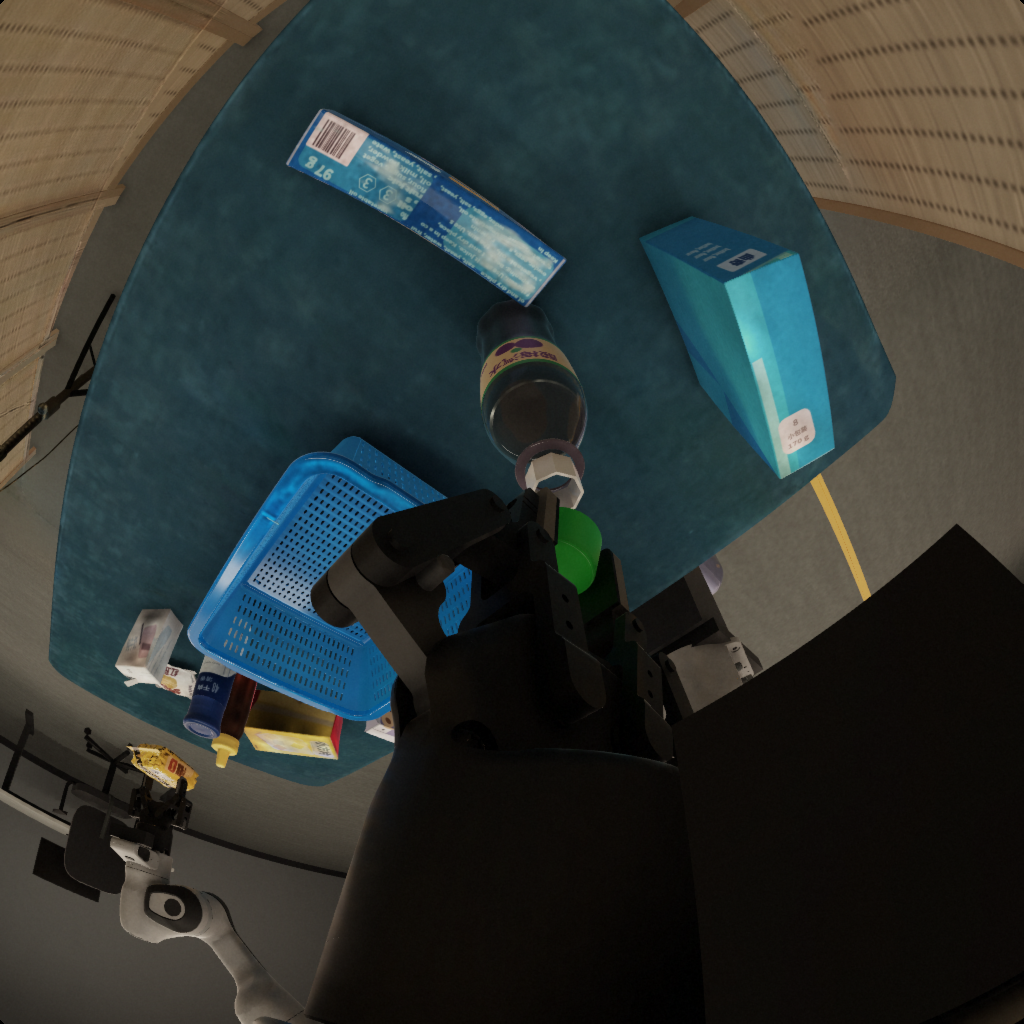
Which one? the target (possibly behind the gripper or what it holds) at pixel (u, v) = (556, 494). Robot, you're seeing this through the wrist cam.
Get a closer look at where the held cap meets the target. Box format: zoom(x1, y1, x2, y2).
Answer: zoom(450, 470, 610, 630)
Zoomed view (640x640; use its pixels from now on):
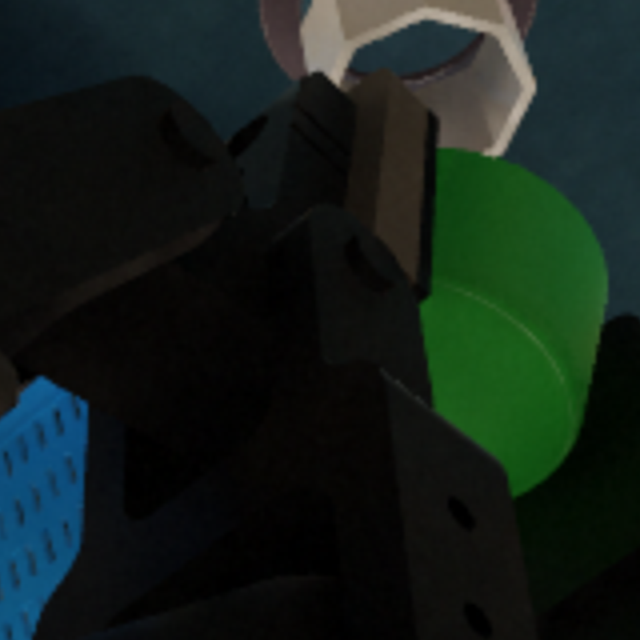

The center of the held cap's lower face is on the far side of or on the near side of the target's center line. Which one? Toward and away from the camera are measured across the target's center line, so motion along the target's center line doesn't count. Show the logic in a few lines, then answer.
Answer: Leading end at (455, 274), target at (426, 99)
Gap along the axis ≈ 32.1 mm
Pushed straight on, it lands at (408, 83)
Its miss has a component of 19.9 px to the near side
Scale that way ≈ 7.03 px/mm
Offset = 19.9 / 7.03 = 2.8 mm
=> near side

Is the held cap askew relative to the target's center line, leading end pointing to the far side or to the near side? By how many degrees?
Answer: 8° to the far side
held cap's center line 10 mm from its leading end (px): (436, 338)
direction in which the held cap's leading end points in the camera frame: [0.26, -0.57, 0.78]
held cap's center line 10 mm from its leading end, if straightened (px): (471, 343)
